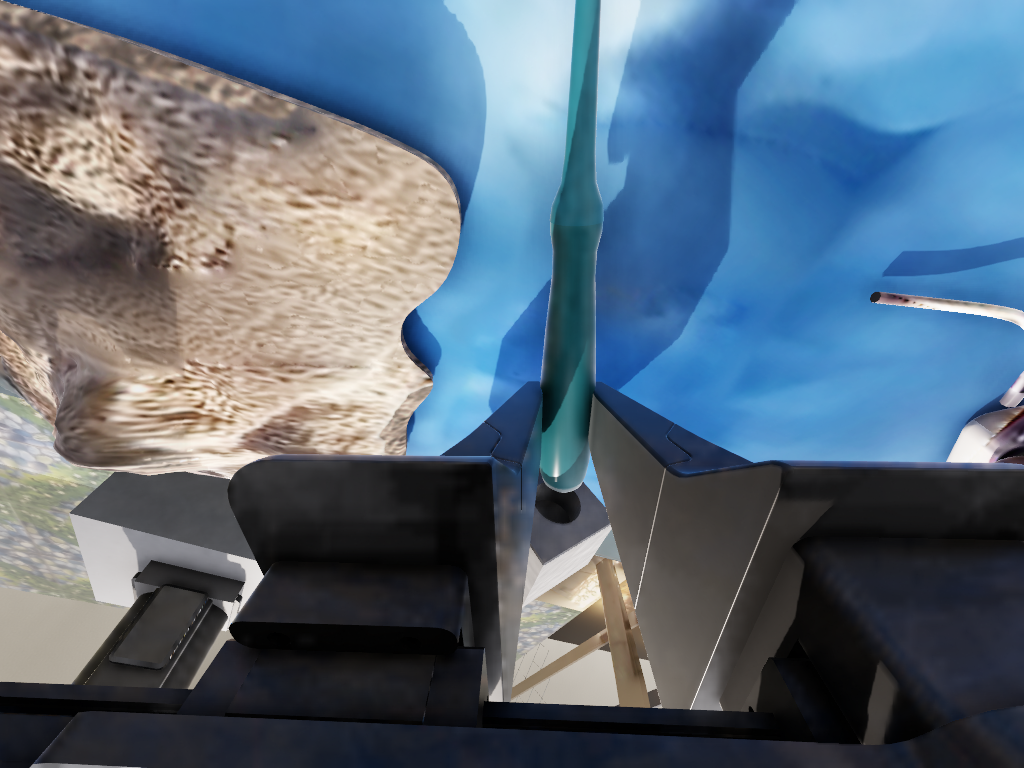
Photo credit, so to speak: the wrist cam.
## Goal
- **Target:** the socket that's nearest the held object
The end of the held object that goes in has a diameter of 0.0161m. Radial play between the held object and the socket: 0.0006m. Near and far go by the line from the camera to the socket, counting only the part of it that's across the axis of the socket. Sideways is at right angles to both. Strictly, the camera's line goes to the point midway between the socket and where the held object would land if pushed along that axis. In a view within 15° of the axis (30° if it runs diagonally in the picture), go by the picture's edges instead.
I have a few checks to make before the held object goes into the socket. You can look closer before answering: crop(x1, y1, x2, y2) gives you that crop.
crop(430, 310, 690, 570)
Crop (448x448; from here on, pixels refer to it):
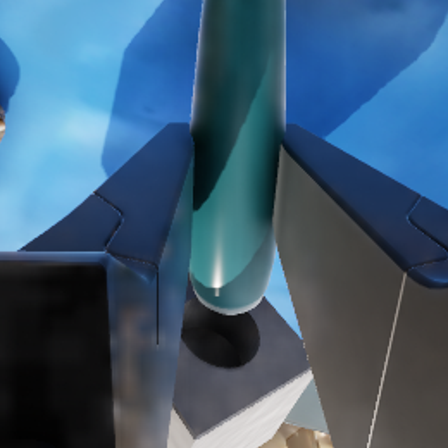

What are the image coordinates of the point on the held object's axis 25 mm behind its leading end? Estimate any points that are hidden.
(233, 194)

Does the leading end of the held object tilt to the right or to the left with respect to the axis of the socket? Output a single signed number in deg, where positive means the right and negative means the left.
14

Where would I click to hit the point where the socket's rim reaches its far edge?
(232, 300)

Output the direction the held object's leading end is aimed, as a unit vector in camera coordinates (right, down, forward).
[0.04, 0.82, 0.57]

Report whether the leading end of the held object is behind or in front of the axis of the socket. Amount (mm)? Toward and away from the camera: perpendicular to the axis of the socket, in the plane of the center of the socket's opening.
1.0 mm in front

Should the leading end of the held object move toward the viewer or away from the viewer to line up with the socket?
away

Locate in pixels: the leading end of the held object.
(228, 292)

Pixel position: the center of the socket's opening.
(219, 329)

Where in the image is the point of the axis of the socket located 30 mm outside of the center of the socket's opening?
(264, 231)

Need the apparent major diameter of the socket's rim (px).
87

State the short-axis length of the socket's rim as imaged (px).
67

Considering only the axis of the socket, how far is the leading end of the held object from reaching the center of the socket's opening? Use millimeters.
12.5 mm

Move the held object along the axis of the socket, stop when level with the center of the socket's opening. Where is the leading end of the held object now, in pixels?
(211, 329)
